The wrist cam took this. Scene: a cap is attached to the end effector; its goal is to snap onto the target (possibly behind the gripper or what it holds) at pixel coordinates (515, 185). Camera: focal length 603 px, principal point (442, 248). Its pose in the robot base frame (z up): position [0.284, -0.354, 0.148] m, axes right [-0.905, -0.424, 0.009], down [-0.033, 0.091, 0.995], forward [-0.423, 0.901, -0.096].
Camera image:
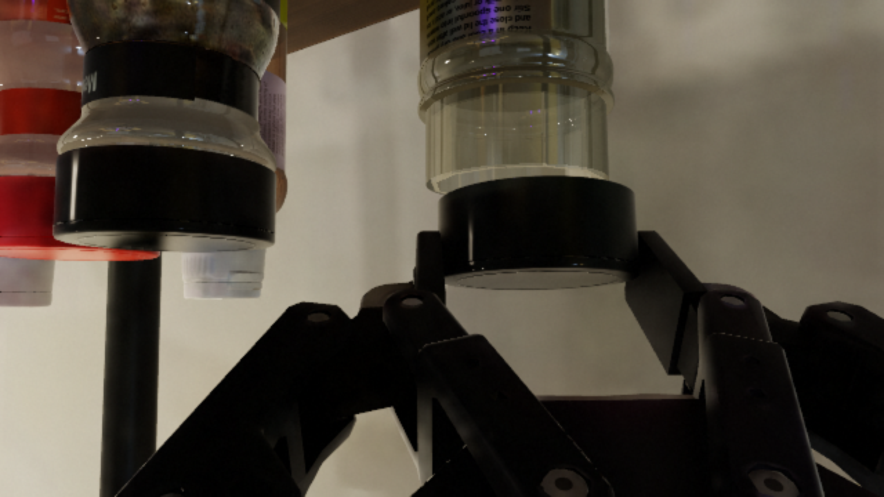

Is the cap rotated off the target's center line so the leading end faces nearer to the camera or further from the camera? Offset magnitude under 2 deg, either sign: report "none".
Further

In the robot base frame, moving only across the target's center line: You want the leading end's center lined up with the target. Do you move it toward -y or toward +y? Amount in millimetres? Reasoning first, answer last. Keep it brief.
Move to the right ≈ -4.9 mm, along [-0.84, -0.55, 0.00]
Move further from the camera ≈ -0.5 mm, along [-0.55, 0.84, 0.00]
y: -4.9 × -0.55 + -0.5 × 0.84 = 2.3 mm
=> +y, 2.3 mm

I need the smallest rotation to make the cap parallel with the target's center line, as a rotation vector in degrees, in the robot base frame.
[-4, -2, 0]

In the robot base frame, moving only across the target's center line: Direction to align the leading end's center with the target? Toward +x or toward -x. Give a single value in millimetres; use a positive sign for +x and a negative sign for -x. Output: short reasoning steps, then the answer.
Move to the right ≈ -4.9 mm, along [-0.84, -0.55, 0.00]
Move further from the camera ≈ -0.5 mm, along [-0.55, 0.84, 0.00]
x: -4.9 × -0.84 + -0.5 × -0.55 = 4.4 mm
=> 4.4

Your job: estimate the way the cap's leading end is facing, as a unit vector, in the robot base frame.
[-0.03, 0.06, -1.00]
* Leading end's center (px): (534, 202)
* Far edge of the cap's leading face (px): (533, 222)
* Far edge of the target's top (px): (517, 200)
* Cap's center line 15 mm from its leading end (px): (535, 255)
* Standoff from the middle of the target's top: 5.1 mm
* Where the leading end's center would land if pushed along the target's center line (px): (533, 184)
